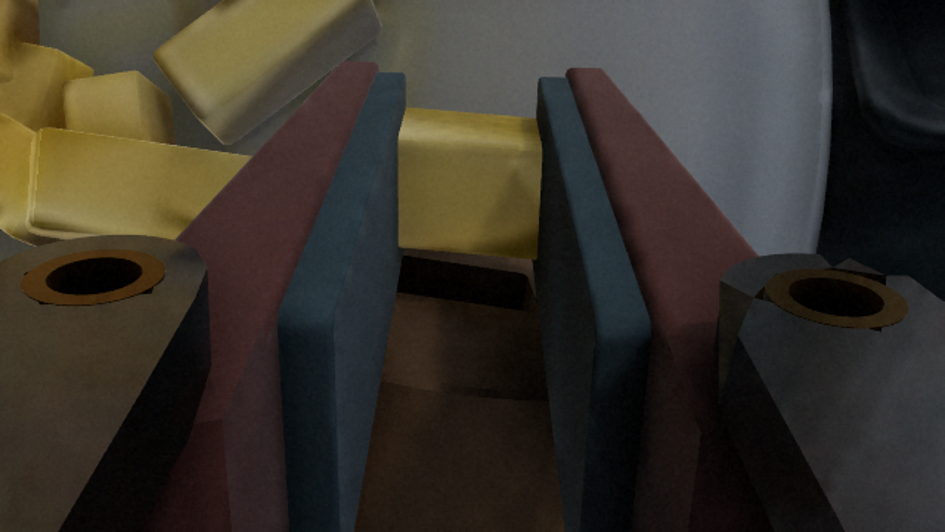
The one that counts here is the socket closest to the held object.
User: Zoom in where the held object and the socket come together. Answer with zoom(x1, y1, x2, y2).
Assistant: zoom(270, 10, 720, 460)
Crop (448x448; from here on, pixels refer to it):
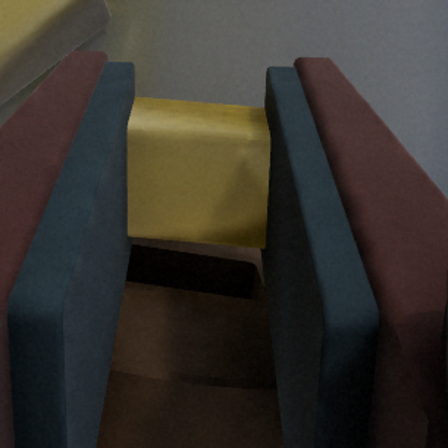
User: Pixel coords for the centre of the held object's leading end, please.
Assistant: (186, 221)
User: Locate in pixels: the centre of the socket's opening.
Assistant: (174, 268)
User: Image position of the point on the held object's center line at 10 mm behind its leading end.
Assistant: (192, 132)
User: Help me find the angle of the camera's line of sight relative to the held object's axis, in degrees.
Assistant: 69°
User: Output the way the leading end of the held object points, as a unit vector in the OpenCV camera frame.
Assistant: [-0.07, 0.92, 0.39]
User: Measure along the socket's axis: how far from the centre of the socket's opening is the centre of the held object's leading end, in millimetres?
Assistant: 7.8 mm
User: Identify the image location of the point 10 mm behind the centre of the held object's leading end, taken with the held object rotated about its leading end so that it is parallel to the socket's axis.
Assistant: (202, 131)
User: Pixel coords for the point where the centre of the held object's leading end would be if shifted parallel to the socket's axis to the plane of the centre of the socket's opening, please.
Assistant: (174, 289)
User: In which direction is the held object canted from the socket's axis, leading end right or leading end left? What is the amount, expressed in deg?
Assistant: right, 6°
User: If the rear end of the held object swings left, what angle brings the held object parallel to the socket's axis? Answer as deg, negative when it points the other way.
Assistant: -6
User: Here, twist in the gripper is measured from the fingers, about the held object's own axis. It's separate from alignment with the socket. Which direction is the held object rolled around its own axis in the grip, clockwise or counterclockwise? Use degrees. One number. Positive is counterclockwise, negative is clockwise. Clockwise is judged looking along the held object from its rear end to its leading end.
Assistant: -4
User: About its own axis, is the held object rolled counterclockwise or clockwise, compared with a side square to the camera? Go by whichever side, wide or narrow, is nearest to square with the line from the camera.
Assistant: clockwise
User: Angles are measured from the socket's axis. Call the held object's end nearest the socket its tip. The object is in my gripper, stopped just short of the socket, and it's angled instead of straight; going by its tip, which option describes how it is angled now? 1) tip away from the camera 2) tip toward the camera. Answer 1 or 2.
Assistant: 1
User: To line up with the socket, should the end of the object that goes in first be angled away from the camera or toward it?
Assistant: toward
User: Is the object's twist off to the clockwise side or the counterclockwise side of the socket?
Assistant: clockwise
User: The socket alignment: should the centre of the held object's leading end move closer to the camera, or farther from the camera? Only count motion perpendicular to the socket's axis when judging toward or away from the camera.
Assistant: farther
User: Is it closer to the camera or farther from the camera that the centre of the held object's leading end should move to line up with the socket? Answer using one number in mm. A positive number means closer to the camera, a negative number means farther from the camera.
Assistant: -7.6
